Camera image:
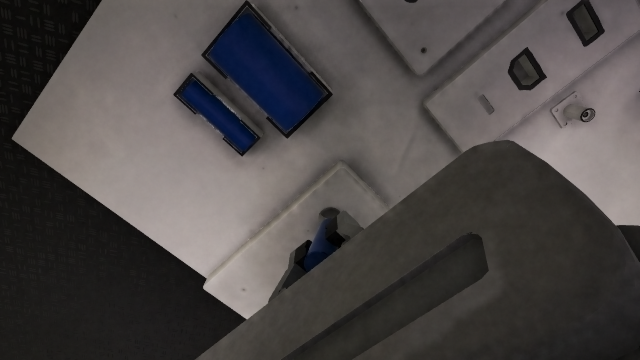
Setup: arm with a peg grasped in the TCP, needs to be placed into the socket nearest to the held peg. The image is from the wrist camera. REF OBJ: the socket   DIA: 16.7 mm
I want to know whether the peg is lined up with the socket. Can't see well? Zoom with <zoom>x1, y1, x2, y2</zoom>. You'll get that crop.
<zoom>250, 190, 390, 330</zoom>
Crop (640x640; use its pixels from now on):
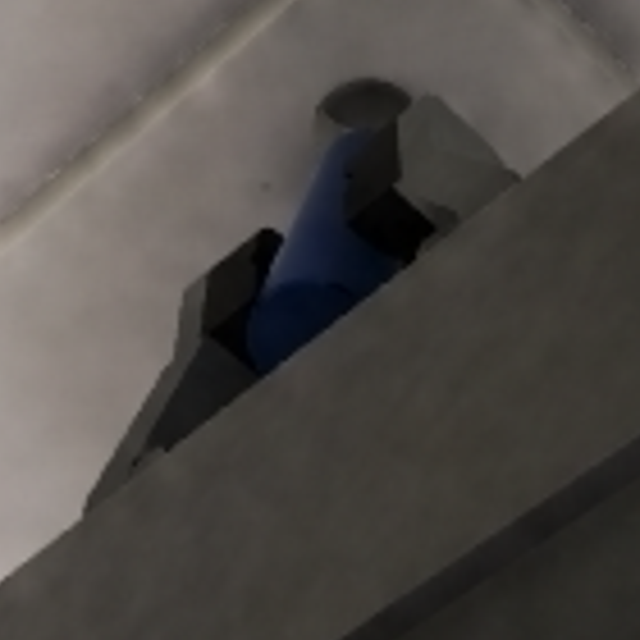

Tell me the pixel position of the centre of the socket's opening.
(367, 127)

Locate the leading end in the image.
(371, 178)

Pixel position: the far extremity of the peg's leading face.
(372, 228)

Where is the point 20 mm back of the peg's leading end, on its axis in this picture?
(351, 235)

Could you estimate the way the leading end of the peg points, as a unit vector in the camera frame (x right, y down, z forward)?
[0.17, -0.23, 0.96]

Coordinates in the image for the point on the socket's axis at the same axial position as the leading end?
(369, 167)

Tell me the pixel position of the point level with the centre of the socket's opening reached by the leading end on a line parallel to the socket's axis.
(369, 137)

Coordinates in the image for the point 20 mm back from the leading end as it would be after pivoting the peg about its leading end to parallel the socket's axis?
(375, 259)

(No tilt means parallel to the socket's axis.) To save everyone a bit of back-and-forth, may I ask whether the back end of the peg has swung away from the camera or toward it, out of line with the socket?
Toward

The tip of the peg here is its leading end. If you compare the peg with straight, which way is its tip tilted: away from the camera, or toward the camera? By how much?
Away from the camera, 10.5 degrees

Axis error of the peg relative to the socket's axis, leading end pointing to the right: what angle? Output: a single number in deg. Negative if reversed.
8.9

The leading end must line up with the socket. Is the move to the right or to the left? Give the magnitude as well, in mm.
left, 0.2 mm
